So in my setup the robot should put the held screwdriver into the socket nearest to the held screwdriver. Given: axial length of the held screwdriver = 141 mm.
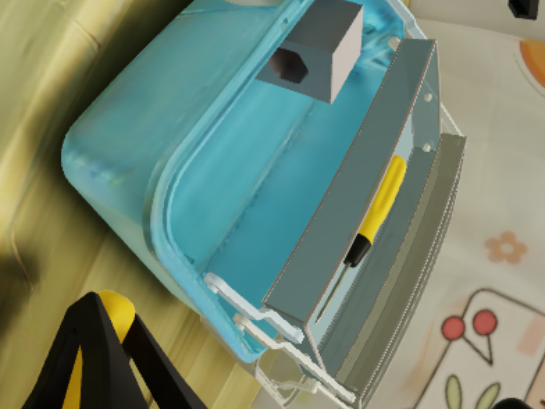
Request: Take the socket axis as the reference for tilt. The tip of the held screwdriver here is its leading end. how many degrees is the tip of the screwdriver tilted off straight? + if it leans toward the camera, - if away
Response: +3°
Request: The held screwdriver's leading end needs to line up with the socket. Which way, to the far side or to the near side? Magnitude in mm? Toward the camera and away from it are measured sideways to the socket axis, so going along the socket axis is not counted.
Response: 9.3 mm to the far side
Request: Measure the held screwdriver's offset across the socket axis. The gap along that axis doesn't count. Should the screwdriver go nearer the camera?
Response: No
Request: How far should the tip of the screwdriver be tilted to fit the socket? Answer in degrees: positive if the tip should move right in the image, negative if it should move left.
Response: +8°
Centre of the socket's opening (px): (287, 65)
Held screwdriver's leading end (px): (120, 294)
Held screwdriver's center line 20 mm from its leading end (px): (95, 343)
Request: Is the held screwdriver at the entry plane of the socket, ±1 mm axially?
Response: No
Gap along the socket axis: 138.7 mm
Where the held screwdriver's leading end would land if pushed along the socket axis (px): (293, 54)
